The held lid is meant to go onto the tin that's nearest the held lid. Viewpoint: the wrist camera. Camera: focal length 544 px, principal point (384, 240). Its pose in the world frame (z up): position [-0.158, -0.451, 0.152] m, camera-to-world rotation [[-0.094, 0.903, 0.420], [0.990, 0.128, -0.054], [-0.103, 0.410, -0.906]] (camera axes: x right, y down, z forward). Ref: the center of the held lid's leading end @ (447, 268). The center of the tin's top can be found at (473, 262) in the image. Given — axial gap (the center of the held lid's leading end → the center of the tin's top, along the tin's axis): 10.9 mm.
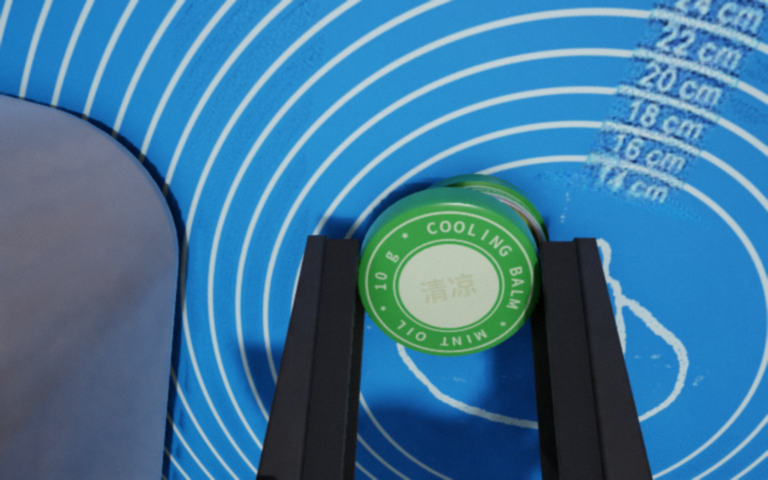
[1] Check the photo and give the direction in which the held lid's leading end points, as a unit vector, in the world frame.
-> [-0.07, -0.03, -1.00]
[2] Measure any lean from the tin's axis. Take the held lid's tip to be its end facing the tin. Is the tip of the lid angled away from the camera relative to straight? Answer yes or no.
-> no
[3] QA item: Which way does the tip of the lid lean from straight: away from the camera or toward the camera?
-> The tip leans 4.0° toward the camera.
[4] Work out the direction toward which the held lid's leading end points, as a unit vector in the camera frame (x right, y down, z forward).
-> [0.08, -0.47, 0.88]
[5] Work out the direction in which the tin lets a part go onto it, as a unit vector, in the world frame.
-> [0.00, 0.00, -1.00]
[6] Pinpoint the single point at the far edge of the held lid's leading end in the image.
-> (452, 339)
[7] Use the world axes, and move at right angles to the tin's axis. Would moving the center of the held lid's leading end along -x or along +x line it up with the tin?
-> +x
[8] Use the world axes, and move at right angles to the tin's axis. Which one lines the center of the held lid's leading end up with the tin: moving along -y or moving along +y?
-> +y
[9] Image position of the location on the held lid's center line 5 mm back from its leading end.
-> (447, 279)
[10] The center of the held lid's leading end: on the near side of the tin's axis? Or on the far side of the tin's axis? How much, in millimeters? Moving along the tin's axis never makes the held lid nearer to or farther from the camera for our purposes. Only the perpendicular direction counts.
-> near side, 4.0 mm
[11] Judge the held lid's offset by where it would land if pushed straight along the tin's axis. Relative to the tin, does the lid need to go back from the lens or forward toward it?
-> Back from the lens, 4.0 mm.
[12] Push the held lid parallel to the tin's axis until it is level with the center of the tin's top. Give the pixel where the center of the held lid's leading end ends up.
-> (447, 251)
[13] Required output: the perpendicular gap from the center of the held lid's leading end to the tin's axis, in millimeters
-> 8.0 mm
